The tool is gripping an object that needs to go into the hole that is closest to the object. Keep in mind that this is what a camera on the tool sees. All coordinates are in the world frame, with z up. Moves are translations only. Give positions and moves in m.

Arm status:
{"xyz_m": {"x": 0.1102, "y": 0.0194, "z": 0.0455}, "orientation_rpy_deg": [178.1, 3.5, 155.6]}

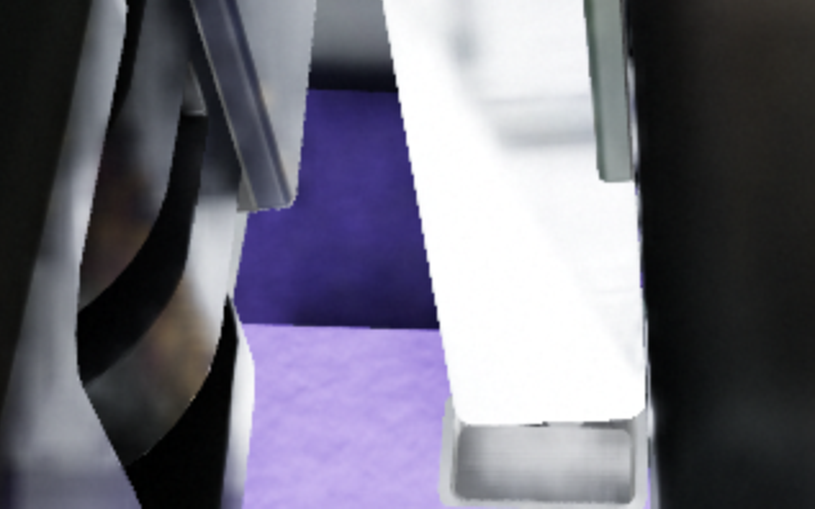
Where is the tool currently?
{"x": 0.1102, "y": 0.0194, "z": 0.0455}
